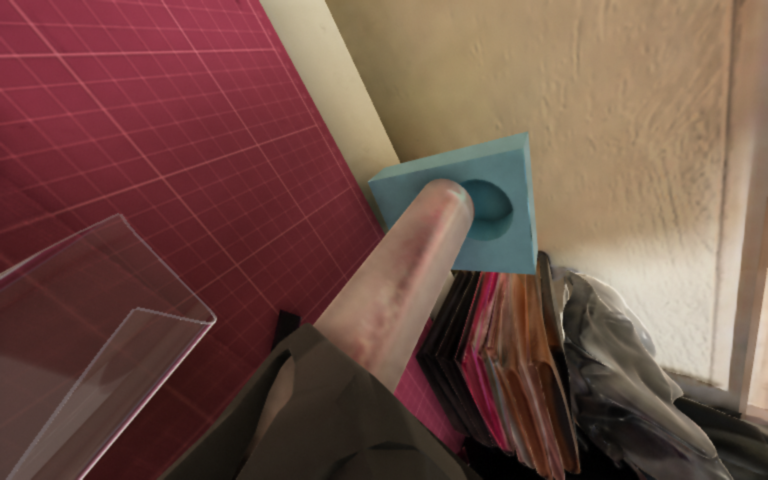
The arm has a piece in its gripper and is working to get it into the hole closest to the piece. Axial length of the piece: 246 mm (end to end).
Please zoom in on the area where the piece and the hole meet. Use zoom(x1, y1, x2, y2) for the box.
zoom(300, 100, 580, 380)
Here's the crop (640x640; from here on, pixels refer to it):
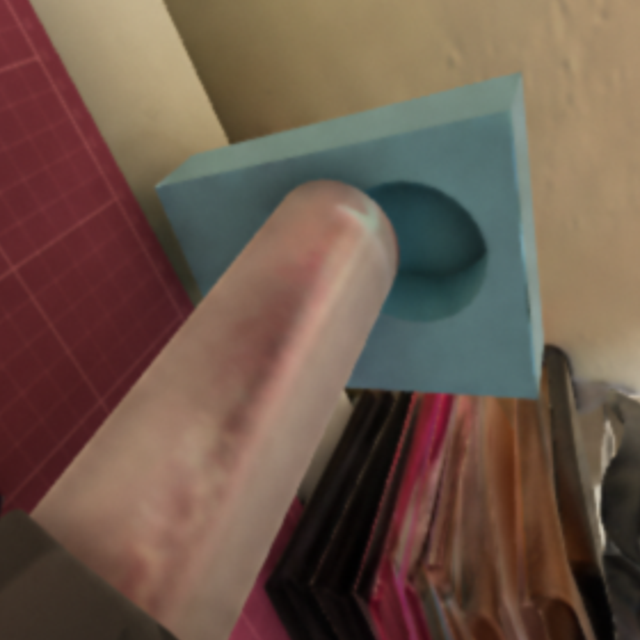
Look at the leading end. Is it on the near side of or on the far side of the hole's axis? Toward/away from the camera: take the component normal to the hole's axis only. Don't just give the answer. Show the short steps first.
Leading end at [334, 246], hole at [407, 257]
Gap along the axis ≈ 2.1 mm
Pushed straight in, it lands at [337, 242]
Its miss has a component of 14.6 px to the far side
Scale that way ≈ 2.82 px/mm
Offset = 14.6 / 2.82 = 5.2 mm
Final answer: far side
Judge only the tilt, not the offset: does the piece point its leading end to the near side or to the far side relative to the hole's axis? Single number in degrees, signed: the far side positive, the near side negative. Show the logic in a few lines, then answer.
If it were straight, the piece would be seen about 35° from end-on
It's seen about 36° from end-on
Its tail end leans 36 - 35 = 1° to the far side, so its leading end points to the near side
Final answer: -1
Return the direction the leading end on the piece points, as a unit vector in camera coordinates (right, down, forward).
[0.49, -0.60, 0.63]
